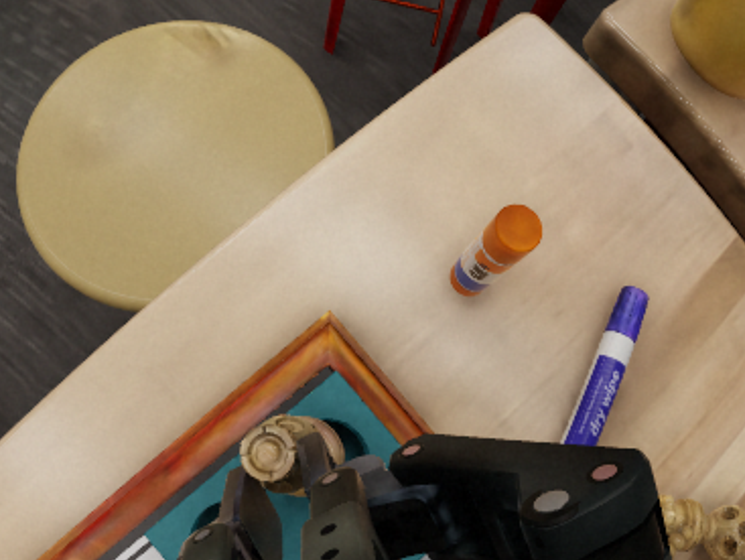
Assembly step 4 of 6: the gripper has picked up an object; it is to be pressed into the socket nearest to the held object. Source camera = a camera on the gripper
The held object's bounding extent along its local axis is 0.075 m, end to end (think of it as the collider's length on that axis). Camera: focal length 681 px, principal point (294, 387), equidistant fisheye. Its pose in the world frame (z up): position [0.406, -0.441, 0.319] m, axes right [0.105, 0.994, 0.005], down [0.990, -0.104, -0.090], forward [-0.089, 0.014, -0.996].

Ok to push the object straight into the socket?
No. Swing the object's rear end 9° right, pivoting on its leading end. Shift the object 9.3 mm right and 1.7 mm down in the image. Then guide it straight in.

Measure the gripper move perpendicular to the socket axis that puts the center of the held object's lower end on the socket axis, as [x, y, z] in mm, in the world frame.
[2.6, 9.1, 0.0]

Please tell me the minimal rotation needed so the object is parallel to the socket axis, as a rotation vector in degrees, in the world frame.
[-9, 3, 0]

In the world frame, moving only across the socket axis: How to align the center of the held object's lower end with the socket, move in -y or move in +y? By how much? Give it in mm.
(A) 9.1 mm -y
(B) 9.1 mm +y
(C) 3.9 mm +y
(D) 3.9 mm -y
B

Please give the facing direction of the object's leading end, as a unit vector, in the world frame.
[0.05, 0.15, -0.99]
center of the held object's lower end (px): (304, 456)
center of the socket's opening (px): (328, 460)
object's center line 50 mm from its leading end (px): (282, 452)
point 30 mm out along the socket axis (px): (333, 462)
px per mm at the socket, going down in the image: 2.6
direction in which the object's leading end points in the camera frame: [0.15, 0.12, 0.98]

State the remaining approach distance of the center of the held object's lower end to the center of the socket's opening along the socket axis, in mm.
Can't tell exactly when looking along the axis: probably 0 to 19 mm. A side view would help.
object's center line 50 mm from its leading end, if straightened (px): (307, 458)
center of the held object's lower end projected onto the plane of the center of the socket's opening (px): (304, 456)
